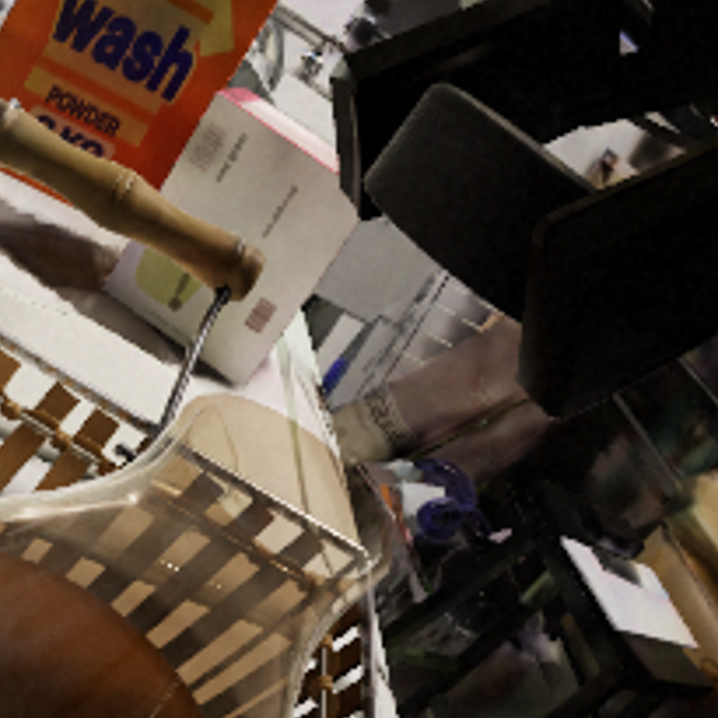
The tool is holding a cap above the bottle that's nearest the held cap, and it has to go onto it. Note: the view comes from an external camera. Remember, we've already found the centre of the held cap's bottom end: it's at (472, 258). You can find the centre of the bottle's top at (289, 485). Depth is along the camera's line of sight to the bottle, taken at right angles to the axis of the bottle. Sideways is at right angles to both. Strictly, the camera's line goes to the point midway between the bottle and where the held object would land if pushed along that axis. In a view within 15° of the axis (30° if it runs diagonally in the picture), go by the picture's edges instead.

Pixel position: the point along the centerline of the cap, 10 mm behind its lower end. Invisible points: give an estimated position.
(525, 184)

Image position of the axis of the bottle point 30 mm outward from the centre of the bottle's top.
(486, 245)

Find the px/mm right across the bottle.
10.0

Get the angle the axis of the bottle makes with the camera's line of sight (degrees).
61.9

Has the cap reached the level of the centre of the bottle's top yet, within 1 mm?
No

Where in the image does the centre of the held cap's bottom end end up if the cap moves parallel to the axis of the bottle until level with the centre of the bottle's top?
(340, 423)

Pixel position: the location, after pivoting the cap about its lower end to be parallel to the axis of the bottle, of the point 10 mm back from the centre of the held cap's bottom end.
(526, 185)

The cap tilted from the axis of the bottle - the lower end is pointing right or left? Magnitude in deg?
0.9 degrees right

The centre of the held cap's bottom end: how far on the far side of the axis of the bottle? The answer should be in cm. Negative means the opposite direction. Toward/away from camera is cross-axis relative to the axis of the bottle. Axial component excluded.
2.0

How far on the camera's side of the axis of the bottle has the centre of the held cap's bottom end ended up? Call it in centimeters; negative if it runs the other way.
-2.0
